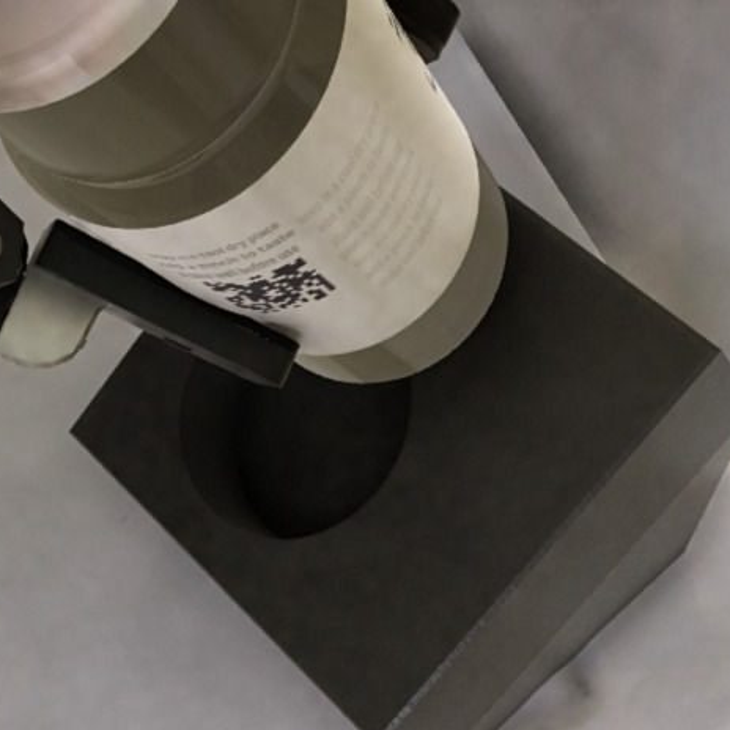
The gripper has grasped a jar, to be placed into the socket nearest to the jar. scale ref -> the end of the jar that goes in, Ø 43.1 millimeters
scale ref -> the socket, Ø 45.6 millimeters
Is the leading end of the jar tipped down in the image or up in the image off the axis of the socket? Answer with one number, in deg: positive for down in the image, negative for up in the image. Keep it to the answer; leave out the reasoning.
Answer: -2

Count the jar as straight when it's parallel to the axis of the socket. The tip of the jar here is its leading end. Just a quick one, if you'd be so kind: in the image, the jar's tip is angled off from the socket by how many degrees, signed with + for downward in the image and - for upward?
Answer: -2°

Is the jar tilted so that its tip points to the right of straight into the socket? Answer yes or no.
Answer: no

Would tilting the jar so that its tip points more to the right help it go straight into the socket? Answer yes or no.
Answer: yes

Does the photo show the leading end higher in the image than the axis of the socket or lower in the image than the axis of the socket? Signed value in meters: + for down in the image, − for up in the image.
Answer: -0.0201

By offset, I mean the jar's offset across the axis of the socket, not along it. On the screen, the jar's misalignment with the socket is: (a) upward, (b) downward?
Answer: (a) upward

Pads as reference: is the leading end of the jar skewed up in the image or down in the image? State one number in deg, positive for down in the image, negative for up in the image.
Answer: -1

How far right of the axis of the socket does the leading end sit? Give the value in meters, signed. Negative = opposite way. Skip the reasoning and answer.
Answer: 0.0228

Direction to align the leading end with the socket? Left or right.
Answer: Left
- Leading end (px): [379, 255]
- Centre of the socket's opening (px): [290, 410]
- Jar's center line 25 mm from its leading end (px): [327, 202]
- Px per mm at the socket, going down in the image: 5.6
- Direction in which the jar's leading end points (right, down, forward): [0.38, 0.07, 0.92]

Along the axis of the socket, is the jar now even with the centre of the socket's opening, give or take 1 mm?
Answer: No
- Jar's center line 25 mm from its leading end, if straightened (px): [311, 200]
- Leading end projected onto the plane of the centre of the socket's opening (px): [409, 279]
